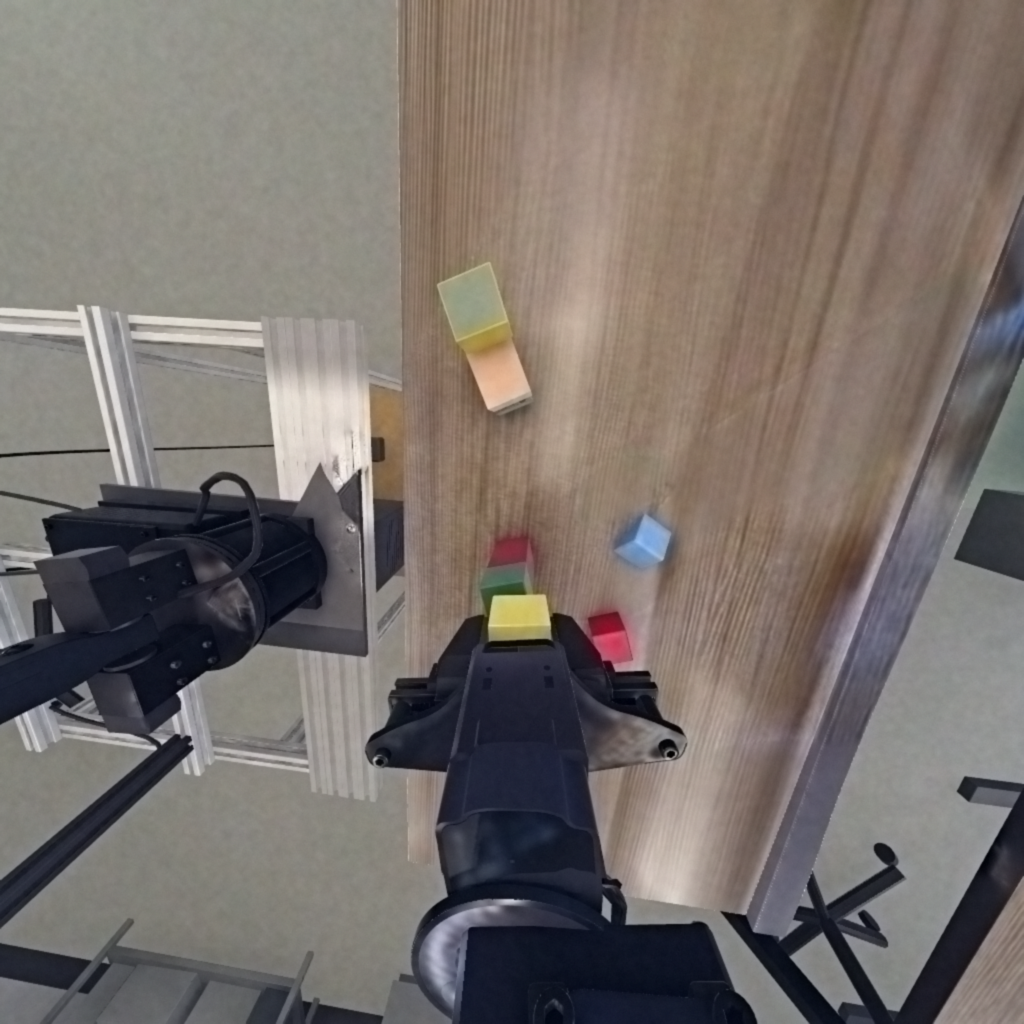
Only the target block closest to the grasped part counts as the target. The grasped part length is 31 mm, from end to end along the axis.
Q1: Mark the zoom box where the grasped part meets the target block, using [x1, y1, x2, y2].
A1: [440, 510, 590, 660]
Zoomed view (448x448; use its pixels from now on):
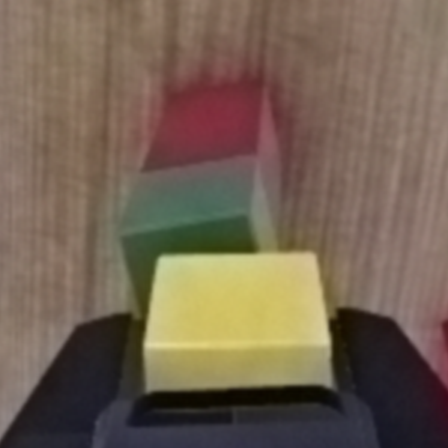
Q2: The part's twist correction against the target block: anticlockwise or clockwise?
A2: The twist correction is anticlockwise.
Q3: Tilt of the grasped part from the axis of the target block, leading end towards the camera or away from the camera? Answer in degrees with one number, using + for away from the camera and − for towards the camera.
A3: 2
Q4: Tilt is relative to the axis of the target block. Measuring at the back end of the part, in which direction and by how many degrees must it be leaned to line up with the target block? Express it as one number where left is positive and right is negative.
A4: +3°
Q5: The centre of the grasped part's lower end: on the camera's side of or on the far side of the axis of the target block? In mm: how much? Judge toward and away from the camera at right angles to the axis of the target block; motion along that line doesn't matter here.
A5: camera's side, 6.9 mm
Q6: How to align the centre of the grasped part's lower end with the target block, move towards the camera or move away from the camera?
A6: away
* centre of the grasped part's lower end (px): (238, 324)
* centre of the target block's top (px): (196, 282)
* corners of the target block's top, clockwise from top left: (113, 231), (250, 207), (279, 332), (146, 353)
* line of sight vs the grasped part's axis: 30°
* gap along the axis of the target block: 23.9 mm
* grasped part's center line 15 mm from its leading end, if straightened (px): (233, 372)
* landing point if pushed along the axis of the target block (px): (245, 260)
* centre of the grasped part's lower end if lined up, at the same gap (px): (184, 348)
